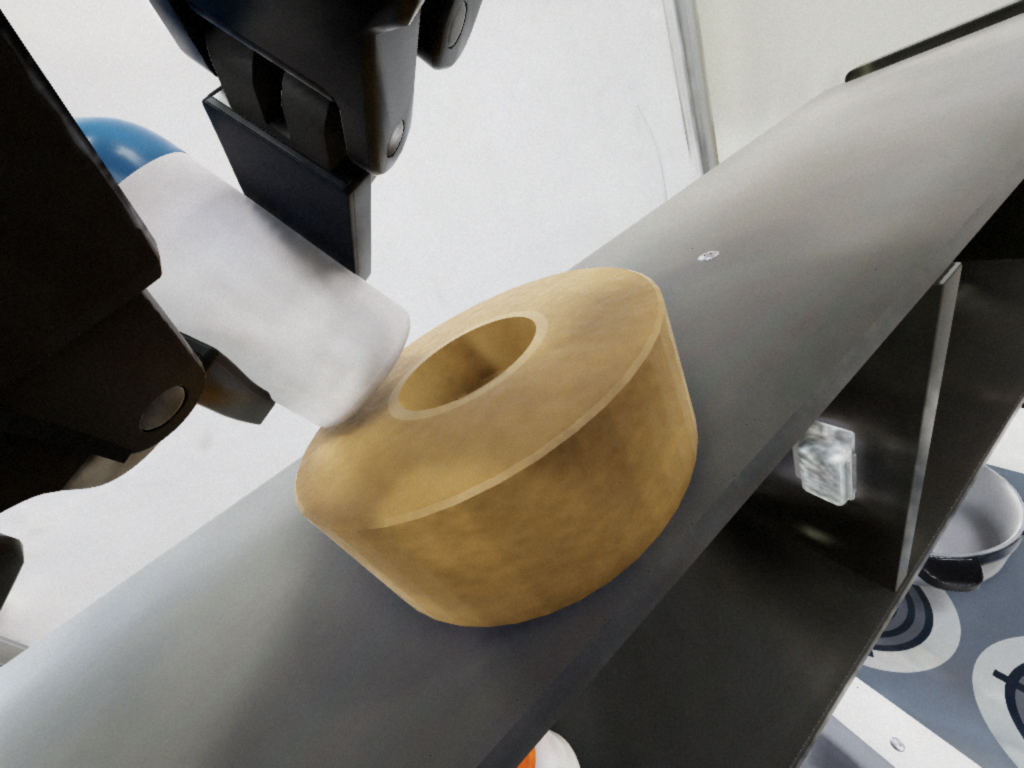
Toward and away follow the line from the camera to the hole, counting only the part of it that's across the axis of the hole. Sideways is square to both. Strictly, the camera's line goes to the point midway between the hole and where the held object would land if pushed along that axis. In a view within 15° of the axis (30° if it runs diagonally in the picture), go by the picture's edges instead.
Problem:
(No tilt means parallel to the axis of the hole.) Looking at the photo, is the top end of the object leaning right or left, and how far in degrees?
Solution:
Left, 19°

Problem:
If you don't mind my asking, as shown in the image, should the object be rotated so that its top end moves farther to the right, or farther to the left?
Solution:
Its top end should move 19° farther to the right.

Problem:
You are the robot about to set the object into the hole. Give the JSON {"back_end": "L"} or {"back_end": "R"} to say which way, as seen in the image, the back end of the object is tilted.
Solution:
{"back_end": "L"}

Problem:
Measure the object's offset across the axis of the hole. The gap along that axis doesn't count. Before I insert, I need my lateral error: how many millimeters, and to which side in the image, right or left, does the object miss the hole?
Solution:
20.0 mm, left

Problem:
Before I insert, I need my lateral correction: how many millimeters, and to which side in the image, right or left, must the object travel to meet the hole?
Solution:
20.0 mm, right

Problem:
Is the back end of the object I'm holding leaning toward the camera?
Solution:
Yes.

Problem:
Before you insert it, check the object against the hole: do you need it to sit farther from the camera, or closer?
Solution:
Closer
